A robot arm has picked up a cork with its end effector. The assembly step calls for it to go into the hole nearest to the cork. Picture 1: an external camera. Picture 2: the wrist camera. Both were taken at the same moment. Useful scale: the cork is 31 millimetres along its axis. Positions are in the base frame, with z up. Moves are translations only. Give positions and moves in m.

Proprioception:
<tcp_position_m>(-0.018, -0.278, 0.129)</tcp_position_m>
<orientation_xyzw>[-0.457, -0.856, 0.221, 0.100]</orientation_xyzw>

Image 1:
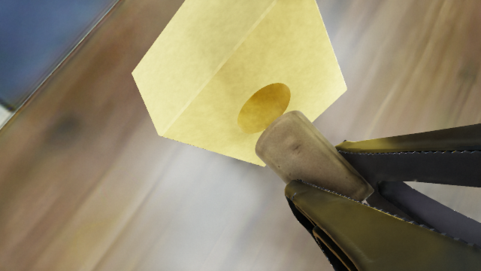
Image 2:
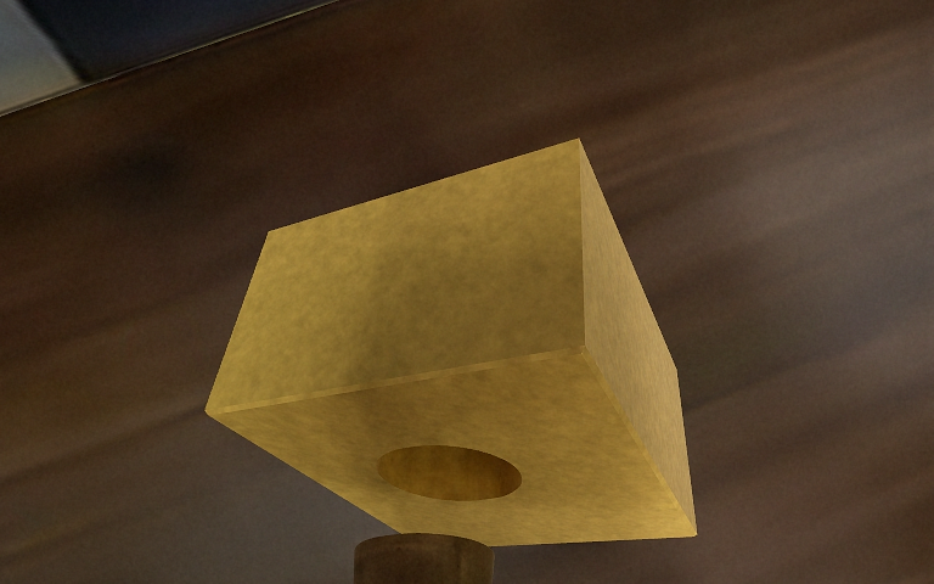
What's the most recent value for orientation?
[-0.457, -0.856, 0.221, 0.100]

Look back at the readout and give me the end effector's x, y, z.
(-0.018, -0.278, 0.129)
